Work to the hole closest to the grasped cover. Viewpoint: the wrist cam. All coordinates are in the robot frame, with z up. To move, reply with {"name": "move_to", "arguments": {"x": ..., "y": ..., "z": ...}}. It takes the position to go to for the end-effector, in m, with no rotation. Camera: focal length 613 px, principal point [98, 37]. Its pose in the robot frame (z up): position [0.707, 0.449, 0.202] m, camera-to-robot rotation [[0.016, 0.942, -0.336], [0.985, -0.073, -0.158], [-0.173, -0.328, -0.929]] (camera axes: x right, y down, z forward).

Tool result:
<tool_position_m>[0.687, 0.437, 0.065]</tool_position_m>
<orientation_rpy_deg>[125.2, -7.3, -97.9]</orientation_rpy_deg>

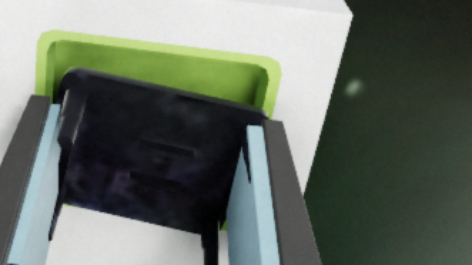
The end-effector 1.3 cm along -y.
{"name": "move_to", "arguments": {"x": 0.687, "y": 0.424, "z": 0.065}}

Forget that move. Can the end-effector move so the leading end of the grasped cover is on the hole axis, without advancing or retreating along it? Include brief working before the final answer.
Now at [0.687, 0.437, 0.065]
Move by [-0.001, 0.000, 0.001]
x: 0.687 - 0.001 = 0.686
y: 0.437 + 0.000 = 0.437
z: 0.065 + 0.001 = 0.066
=> {"name": "move_to", "arguments": {"x": 0.686, "y": 0.437, "z": 0.066}}
